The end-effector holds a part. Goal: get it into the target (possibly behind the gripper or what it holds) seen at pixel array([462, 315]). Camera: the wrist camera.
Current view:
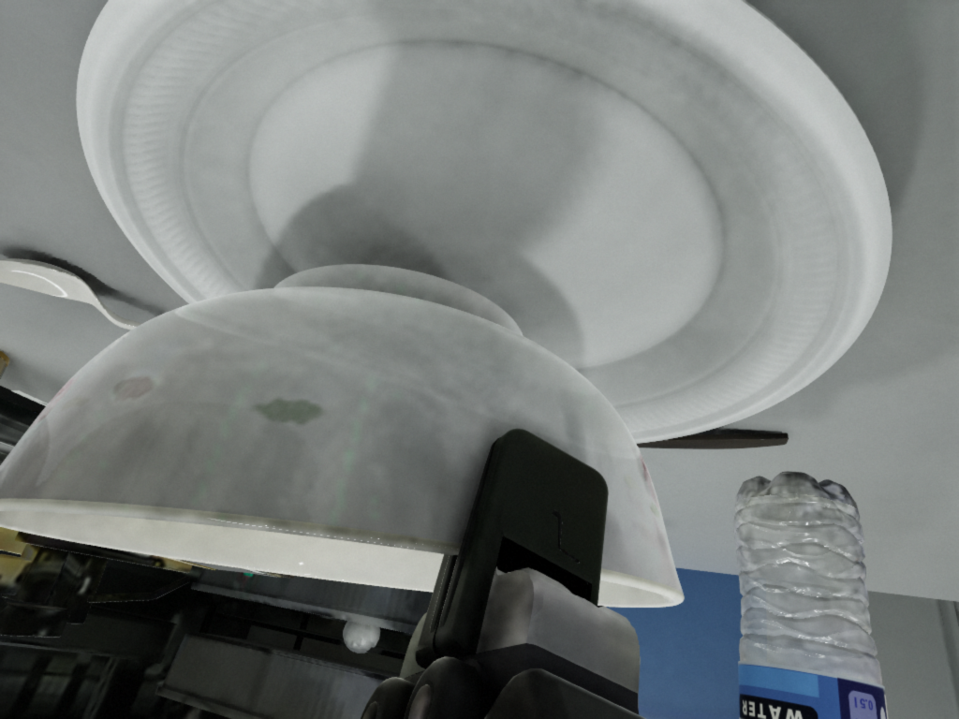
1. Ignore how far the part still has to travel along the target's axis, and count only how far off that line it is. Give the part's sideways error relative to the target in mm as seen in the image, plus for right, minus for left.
-18.8 mm

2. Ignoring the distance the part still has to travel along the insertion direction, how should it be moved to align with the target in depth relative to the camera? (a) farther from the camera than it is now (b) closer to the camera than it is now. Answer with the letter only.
b

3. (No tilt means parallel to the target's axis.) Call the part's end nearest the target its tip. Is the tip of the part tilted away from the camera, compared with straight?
No

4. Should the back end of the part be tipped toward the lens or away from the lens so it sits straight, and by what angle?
Toward the lens, 2°

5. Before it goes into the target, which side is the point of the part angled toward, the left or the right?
It's angled toward the left.
